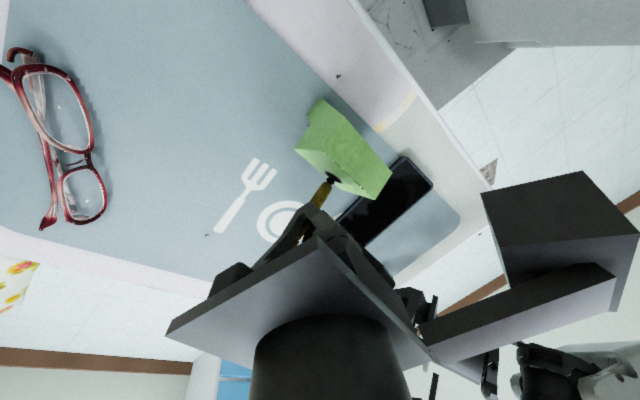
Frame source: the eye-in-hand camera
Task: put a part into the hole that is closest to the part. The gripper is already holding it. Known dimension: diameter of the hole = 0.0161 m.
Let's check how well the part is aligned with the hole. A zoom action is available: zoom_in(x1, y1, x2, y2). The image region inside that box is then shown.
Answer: zoom_in(270, 150, 370, 250)
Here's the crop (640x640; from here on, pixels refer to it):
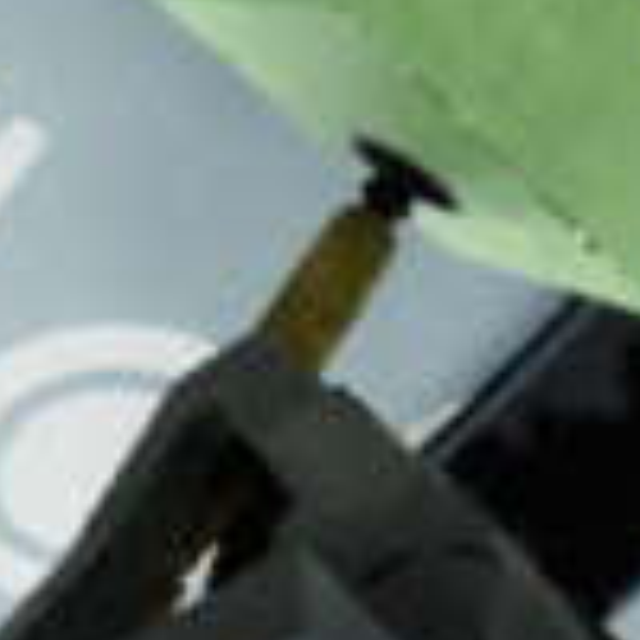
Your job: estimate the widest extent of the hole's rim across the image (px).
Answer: 120
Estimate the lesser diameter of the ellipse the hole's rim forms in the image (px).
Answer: 27
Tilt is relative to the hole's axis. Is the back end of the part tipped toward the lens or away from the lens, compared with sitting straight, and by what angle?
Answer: Toward the lens, 21°
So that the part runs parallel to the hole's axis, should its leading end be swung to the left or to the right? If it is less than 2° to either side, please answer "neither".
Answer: neither
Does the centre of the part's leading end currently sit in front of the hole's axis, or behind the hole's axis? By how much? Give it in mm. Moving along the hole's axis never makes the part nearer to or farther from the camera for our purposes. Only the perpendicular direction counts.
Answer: Hard to tell from this view: somewhere between 0 mm and 17 mm behind. I'd look again from closer, or from another side.
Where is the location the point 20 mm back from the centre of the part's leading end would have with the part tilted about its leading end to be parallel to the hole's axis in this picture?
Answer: (311, 311)
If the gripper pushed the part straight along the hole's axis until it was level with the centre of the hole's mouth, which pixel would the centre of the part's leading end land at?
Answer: (395, 186)
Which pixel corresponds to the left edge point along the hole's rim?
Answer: (354, 141)
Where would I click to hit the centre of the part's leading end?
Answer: (390, 193)
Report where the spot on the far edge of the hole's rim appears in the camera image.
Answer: (397, 185)
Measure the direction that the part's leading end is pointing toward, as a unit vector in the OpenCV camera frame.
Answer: [0.49, -0.75, 0.45]
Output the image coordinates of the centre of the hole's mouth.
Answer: (404, 175)
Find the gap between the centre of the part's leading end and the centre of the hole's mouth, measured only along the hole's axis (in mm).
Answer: 1
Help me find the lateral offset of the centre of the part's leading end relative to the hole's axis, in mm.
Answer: 9
